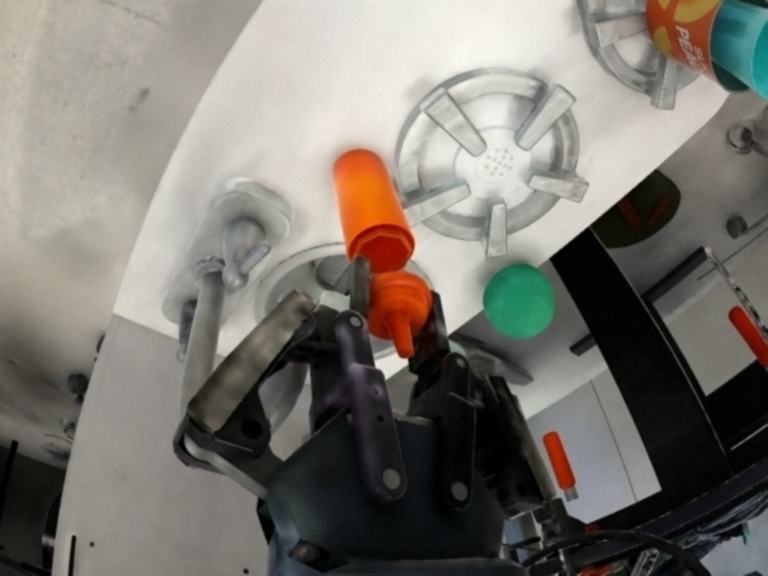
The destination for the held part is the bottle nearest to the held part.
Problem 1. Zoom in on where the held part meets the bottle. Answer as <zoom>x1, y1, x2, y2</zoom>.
<zoom>310, 180, 490, 360</zoom>
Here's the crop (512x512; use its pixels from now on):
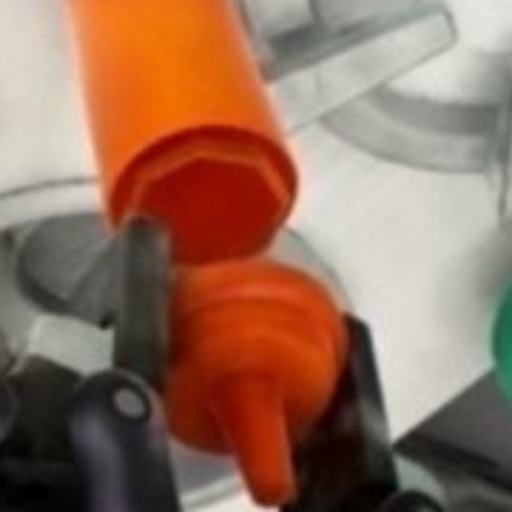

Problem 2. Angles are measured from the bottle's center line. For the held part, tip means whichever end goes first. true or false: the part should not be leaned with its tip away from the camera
true

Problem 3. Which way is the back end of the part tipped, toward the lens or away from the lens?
Toward the lens

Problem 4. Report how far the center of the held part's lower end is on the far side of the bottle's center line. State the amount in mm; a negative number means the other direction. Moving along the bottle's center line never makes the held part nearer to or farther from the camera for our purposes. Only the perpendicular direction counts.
+1
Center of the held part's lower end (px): (234, 343)
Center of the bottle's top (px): (208, 215)
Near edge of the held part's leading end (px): (219, 258)
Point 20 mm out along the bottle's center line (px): (222, 296)
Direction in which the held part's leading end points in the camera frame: [-0.11, -0.66, 0.74]
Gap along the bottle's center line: 30 mm
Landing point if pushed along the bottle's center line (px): (211, 216)
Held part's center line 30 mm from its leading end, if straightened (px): (262, 501)
